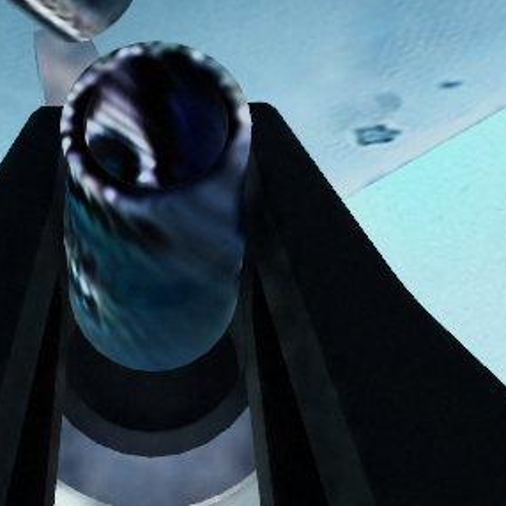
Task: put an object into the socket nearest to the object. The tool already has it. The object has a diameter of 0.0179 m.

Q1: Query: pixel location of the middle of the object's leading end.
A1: x=154, y=283

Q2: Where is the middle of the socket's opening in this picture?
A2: x=153, y=323

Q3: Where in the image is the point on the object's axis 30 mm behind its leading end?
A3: x=156, y=134

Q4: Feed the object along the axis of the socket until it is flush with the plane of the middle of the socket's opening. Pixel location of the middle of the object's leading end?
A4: x=151, y=343

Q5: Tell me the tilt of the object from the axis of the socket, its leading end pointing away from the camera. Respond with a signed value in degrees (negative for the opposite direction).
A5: -1.5

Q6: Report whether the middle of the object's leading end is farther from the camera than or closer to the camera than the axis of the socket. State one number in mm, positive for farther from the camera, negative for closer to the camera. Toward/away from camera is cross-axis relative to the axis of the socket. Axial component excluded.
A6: -2

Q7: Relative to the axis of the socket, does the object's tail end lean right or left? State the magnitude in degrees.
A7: Left, 0.8°
